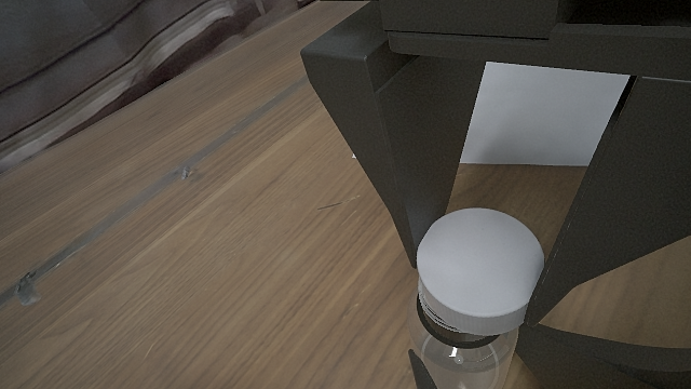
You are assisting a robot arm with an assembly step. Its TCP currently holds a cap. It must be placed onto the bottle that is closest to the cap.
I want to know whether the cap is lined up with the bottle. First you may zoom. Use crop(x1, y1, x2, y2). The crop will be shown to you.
crop(360, 179, 570, 389)
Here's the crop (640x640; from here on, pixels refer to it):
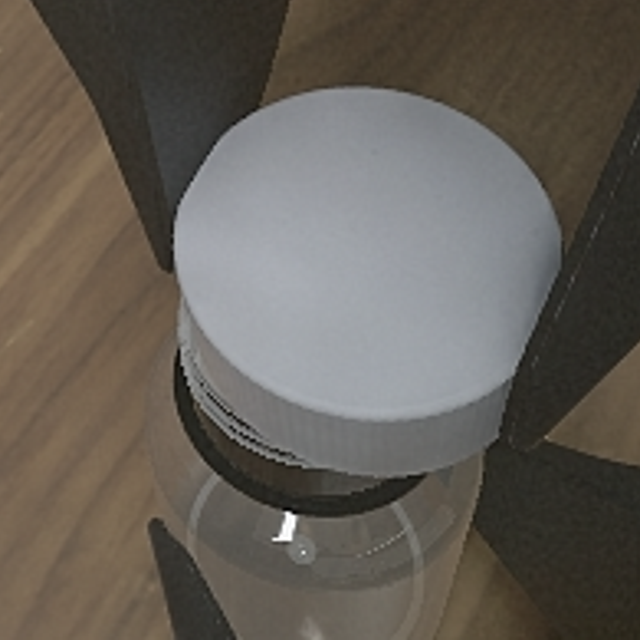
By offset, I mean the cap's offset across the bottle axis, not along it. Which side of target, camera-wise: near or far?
Near.
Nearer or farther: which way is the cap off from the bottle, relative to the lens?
Nearer
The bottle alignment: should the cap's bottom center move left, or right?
Left
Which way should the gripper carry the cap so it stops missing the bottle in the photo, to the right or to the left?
It should carry it to the left.
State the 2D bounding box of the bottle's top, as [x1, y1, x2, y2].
[179, 211, 448, 440]
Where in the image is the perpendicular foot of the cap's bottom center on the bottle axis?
(310, 255)
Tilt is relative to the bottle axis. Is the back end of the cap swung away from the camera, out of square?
No
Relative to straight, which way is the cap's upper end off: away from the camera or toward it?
Its upper end is off toward the camera.
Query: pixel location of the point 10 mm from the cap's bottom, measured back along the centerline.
(362, 277)
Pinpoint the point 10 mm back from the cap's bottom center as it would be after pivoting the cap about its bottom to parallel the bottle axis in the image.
(368, 266)
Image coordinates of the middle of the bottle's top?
(308, 316)
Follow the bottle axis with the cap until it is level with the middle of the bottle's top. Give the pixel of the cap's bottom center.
(358, 376)
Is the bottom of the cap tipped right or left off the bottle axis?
Right
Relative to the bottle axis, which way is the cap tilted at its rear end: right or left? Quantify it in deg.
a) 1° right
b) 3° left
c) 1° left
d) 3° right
b
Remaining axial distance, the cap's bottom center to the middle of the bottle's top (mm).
13.5 mm
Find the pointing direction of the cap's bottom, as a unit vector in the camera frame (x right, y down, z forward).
[0.30, 0.60, 0.74]
